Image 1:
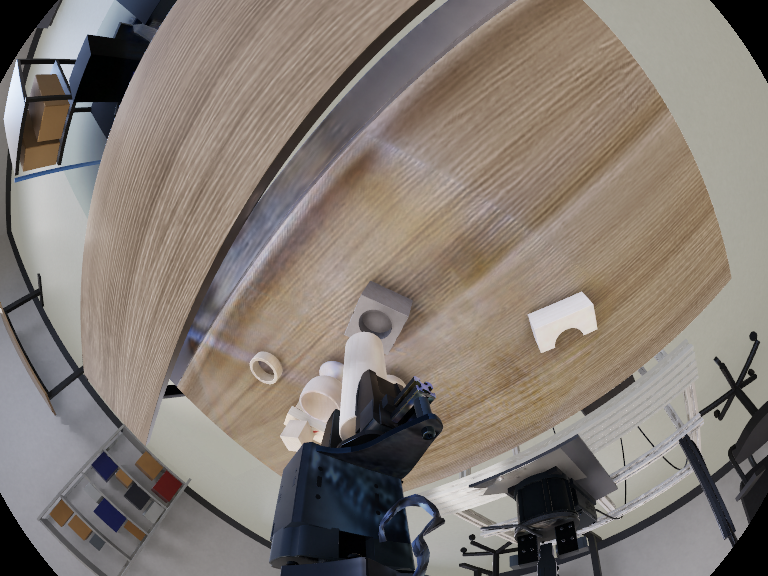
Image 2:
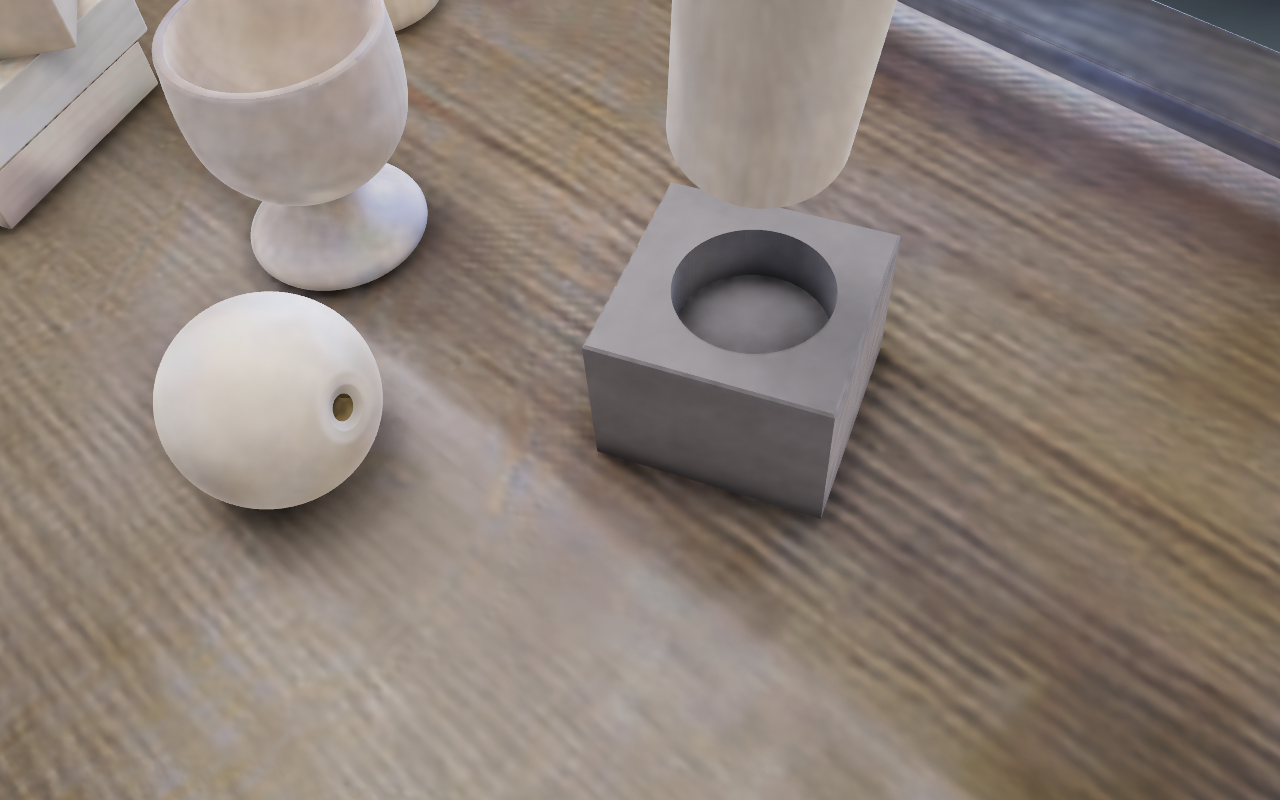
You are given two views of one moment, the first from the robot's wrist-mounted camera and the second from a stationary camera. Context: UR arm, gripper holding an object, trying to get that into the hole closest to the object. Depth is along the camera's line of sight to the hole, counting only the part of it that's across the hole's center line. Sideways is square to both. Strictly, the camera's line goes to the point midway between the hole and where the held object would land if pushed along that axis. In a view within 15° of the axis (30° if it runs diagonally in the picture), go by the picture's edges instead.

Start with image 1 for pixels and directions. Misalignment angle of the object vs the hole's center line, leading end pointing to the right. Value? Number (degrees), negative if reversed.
-13
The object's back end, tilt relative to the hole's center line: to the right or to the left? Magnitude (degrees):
right, 13 degrees
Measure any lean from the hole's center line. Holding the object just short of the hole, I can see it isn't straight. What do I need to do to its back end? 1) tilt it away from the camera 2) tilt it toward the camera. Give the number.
1
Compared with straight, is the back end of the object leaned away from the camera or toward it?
Toward the camera
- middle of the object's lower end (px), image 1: (364, 348)
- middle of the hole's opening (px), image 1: (375, 325)
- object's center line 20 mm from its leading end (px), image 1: (364, 362)
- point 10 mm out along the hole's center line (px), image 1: (372, 330)
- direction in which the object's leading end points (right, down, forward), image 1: [-0.07, -0.33, 0.94]
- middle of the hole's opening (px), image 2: (753, 289)
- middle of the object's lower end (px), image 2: (759, 127)
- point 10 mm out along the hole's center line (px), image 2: (755, 251)
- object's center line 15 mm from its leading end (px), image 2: (770, 68)
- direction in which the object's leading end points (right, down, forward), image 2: [-0.01, 0.37, 0.93]
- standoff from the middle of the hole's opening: 38 mm
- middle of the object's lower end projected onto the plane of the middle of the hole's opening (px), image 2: (753, 287)
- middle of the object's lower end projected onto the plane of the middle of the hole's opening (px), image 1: (374, 325)
